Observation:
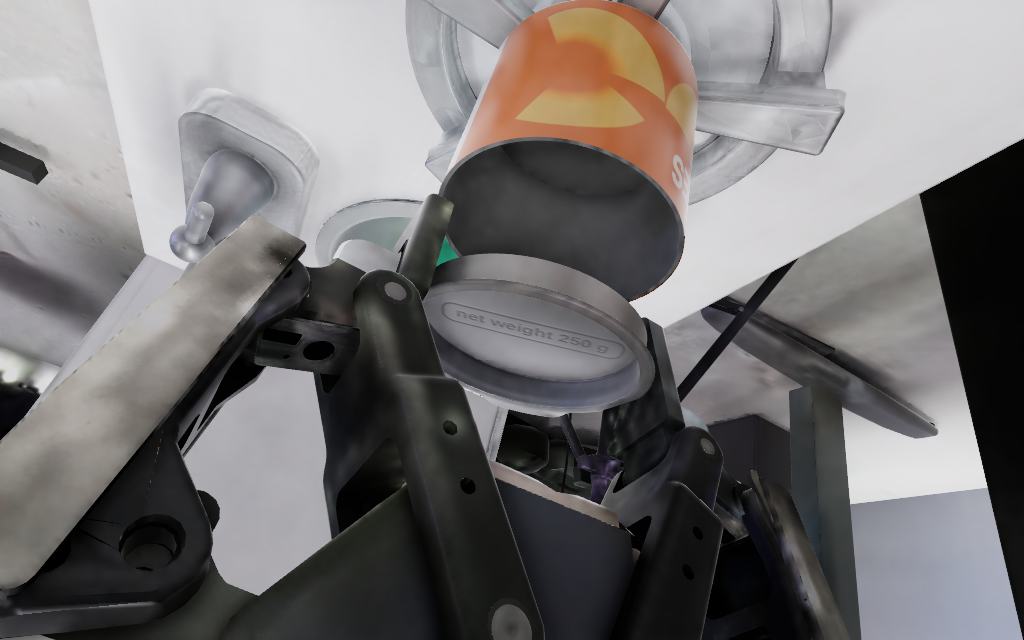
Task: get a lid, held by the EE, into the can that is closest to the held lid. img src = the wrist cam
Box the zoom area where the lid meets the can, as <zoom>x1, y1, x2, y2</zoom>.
<zoom>350, 60, 770, 480</zoom>
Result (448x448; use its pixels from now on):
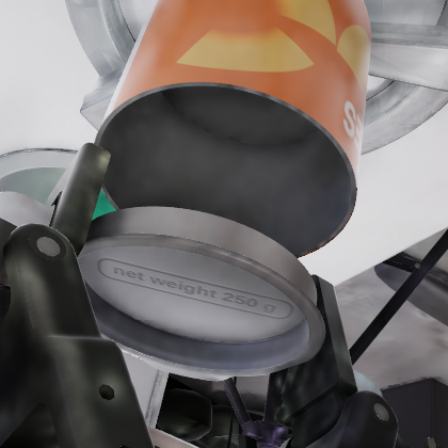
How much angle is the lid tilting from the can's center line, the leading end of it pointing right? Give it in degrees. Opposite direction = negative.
0
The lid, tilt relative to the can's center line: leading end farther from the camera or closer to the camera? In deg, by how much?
1° closer
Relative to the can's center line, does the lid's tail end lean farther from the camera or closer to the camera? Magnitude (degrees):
1° farther
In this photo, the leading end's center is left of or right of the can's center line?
left
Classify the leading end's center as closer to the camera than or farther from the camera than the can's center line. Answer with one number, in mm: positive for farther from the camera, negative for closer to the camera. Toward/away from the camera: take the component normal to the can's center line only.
12.8
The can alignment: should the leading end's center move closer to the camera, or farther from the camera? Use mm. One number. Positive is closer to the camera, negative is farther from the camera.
12.8
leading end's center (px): (191, 284)
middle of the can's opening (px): (219, 189)
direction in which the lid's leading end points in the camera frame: [0.23, -0.84, 0.49]
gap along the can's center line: 20.8 mm
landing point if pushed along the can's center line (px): (208, 218)
